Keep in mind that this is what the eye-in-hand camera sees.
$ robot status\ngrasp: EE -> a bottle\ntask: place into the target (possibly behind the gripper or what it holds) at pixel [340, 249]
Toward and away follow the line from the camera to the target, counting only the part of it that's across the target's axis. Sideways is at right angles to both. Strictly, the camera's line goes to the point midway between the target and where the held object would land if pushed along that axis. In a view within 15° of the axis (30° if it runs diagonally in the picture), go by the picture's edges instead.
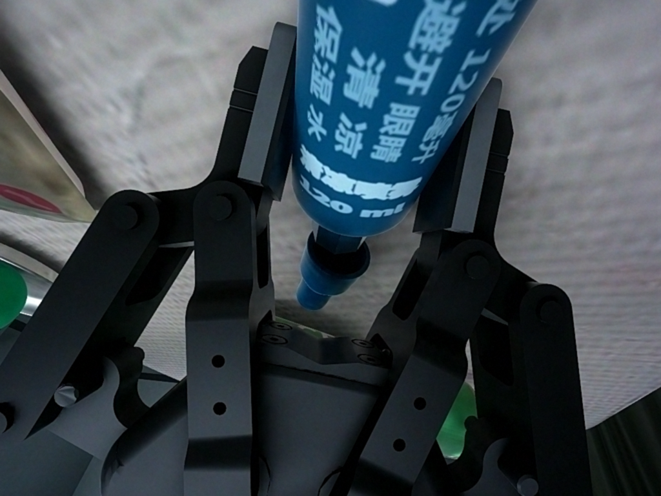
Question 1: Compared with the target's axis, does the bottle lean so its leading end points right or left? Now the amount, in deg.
Right, 7 degrees
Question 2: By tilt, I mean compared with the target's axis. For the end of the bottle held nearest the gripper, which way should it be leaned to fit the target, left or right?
right
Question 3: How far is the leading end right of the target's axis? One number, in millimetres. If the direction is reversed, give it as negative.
-4.2
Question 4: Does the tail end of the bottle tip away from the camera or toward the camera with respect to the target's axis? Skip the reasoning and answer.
Toward
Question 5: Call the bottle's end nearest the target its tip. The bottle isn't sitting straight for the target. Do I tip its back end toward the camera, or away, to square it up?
Away
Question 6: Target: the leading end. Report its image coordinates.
(339, 230)
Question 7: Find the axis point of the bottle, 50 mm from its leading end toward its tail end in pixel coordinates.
(372, 120)
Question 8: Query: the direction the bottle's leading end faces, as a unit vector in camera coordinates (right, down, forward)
[-0.14, 0.50, 0.85]
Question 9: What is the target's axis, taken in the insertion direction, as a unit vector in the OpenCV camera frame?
[-0.31, 0.55, 0.77]
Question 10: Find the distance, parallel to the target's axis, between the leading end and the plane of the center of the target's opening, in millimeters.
8.7 mm
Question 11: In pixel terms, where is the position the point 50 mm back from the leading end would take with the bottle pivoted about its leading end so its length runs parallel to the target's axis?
(401, 116)
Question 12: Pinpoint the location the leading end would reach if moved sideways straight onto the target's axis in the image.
(347, 237)
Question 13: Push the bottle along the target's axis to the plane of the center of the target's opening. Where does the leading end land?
(332, 243)
